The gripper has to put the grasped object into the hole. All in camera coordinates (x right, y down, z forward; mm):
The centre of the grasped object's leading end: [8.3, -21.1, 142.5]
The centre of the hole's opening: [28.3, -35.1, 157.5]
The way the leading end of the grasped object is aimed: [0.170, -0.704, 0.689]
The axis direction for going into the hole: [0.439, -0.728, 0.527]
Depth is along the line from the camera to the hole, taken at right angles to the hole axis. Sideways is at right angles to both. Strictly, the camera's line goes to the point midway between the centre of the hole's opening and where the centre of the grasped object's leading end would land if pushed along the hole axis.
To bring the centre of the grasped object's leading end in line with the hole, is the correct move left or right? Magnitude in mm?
10.0 mm right
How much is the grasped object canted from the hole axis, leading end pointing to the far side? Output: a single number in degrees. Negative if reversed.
13.0
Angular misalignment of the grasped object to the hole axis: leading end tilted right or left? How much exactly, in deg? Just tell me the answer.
12.7° left
